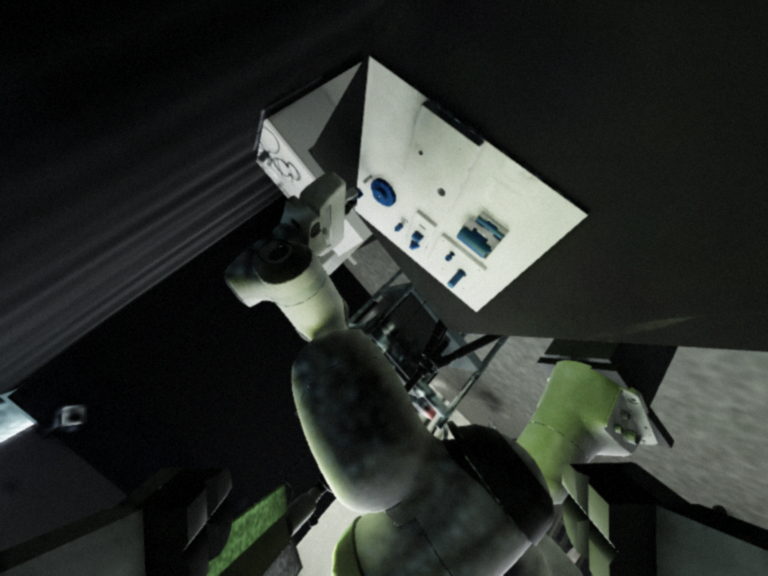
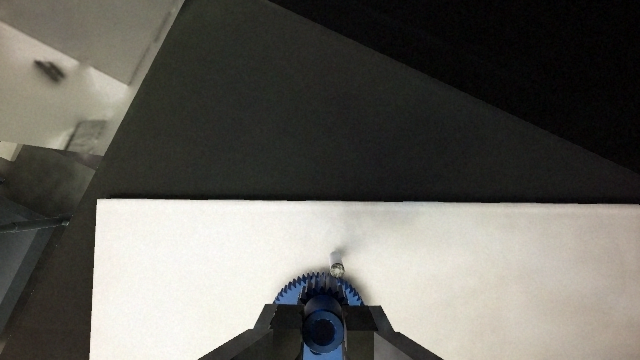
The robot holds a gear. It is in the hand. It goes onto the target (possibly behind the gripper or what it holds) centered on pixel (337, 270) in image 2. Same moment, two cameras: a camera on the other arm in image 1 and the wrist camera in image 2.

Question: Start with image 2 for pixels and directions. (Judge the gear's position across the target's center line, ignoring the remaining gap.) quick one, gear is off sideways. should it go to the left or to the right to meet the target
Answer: to the right
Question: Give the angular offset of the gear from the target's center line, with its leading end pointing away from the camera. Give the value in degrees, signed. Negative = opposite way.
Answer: 0
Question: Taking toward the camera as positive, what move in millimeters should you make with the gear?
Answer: 4 mm
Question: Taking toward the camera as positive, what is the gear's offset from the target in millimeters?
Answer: -4 mm
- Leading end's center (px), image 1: x=359, y=191
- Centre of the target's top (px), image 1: x=364, y=182
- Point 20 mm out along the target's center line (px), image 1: x=357, y=187
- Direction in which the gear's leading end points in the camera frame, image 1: [0.65, -0.66, 0.37]
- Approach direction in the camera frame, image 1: [0.66, -0.65, 0.38]
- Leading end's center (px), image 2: x=322, y=300
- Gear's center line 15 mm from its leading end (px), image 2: x=323, y=321
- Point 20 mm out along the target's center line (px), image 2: x=341, y=288
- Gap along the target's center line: 20 mm
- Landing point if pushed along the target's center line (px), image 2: x=322, y=280
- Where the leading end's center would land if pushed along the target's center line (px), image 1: x=365, y=186
